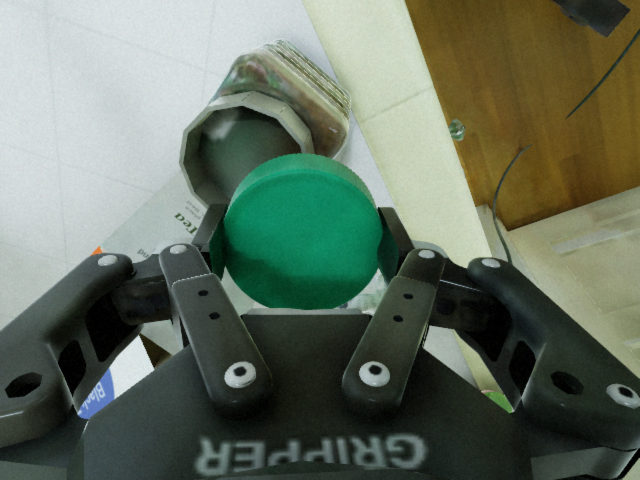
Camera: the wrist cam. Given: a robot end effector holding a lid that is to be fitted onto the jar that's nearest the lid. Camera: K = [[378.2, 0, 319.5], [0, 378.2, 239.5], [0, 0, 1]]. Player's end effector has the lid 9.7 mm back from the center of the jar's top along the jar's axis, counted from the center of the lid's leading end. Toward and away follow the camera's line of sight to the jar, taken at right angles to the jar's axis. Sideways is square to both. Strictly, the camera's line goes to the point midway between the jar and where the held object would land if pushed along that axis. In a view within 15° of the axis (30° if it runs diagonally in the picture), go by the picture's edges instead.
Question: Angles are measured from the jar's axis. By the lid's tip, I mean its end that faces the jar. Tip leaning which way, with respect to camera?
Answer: Away from the camera.
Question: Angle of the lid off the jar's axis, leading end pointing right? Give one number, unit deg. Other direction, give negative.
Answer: -5
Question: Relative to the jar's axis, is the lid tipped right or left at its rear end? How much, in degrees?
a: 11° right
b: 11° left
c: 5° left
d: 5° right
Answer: d
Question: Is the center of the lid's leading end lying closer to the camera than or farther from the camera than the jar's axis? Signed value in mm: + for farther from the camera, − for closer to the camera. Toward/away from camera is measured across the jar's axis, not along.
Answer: 8
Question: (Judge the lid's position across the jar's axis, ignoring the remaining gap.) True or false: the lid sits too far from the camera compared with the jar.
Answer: True
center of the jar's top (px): [244, 170]
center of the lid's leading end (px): [303, 226]
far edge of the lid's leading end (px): [274, 283]
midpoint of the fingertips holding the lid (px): [303, 221]
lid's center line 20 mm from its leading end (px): [303, 248]
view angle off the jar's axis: 28°
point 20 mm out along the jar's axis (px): [231, 189]
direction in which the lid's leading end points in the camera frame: [-0.04, -0.46, 0.89]
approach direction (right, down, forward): [0.11, -0.54, 0.84]
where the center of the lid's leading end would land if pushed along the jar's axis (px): [306, 216]
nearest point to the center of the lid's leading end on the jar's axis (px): [238, 178]
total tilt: 10°
